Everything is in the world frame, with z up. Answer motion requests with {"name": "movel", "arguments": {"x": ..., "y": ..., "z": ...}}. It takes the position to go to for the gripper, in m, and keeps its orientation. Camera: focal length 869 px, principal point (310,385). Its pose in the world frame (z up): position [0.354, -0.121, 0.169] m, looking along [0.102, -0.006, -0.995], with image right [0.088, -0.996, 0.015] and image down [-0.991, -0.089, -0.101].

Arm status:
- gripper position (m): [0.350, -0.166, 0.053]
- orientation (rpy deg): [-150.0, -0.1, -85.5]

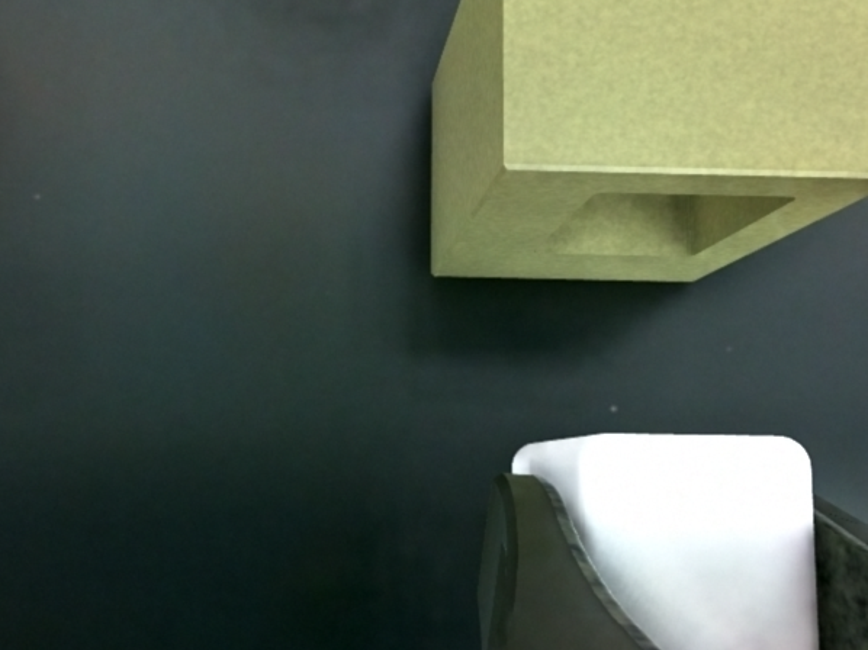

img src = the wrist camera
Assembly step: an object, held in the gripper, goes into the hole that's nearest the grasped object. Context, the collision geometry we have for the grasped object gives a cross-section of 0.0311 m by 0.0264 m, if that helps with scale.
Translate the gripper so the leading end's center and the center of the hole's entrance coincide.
{"name": "movel", "arguments": {"x": 0.385, "y": -0.174, "z": 0.032}}

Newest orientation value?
[-150.0, -0.1, -85.5]
